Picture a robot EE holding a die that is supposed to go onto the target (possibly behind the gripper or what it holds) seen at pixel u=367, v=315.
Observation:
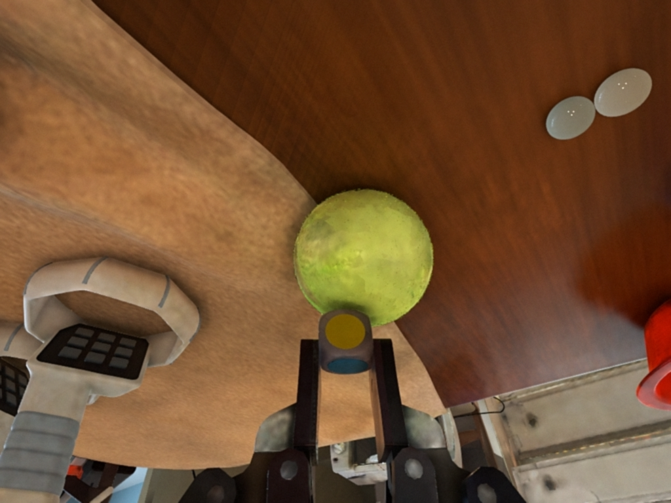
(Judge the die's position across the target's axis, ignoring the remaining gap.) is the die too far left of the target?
yes
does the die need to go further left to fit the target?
no
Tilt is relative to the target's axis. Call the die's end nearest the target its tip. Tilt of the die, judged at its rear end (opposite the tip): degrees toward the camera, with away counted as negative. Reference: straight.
-4.7°
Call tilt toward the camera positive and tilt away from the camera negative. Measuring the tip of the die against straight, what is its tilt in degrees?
+4.7°
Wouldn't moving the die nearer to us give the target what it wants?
No
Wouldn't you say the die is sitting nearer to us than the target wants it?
Yes
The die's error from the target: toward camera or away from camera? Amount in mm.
Toward camera, 2 mm.
